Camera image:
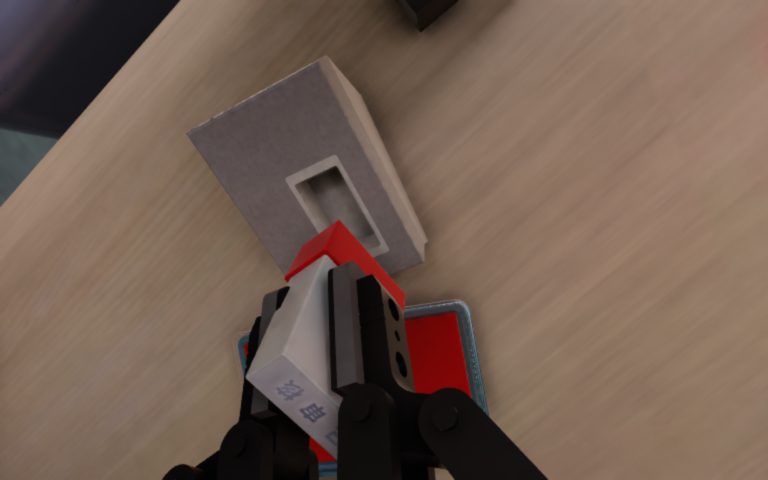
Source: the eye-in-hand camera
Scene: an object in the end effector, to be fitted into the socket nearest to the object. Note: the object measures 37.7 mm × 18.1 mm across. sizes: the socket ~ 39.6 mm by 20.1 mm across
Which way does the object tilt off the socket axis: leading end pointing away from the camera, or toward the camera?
Away
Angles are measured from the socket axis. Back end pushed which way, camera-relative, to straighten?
Away from the camera.
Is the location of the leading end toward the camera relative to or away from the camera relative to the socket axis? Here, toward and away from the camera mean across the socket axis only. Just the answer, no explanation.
Away
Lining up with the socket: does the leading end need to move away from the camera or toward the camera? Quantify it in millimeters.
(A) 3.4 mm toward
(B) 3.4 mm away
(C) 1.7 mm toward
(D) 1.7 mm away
C
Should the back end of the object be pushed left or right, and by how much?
Right, 2°
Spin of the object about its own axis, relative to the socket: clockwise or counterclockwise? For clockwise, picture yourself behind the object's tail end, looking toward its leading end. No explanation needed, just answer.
Counterclockwise
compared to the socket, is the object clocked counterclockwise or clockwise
counterclockwise
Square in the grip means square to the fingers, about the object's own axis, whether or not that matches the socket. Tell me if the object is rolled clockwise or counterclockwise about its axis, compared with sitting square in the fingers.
Counterclockwise
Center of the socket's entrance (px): (338, 215)
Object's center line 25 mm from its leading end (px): (342, 311)
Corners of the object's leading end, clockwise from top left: (301, 246), (339, 218), (406, 295), (368, 318)
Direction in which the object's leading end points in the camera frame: [0.10, -0.45, 0.89]
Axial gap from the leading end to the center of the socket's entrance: 34.1 mm
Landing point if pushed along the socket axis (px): (365, 227)
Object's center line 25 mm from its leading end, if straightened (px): (343, 314)
